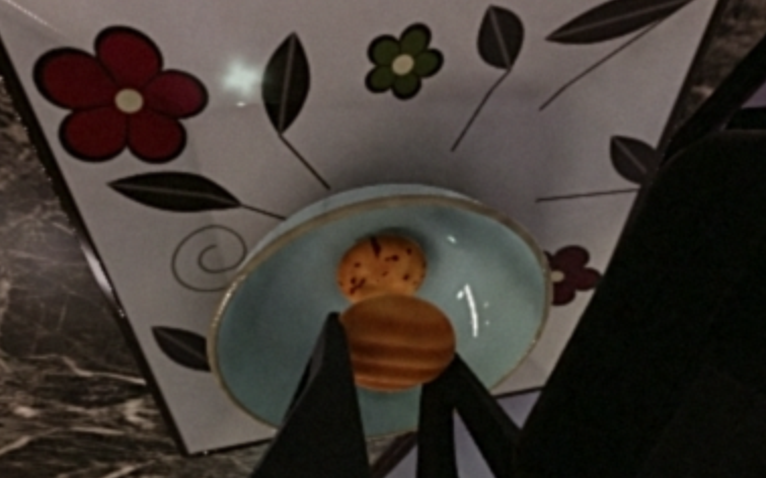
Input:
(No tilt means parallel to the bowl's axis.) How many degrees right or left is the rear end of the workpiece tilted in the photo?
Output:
11° left.
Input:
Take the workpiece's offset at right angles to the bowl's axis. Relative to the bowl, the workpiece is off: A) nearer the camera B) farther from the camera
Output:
A
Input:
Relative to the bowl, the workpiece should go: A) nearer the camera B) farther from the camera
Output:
B
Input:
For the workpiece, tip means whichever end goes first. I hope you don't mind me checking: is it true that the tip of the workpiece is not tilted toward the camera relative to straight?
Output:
Yes
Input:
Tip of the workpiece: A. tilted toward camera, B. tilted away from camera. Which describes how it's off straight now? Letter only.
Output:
B
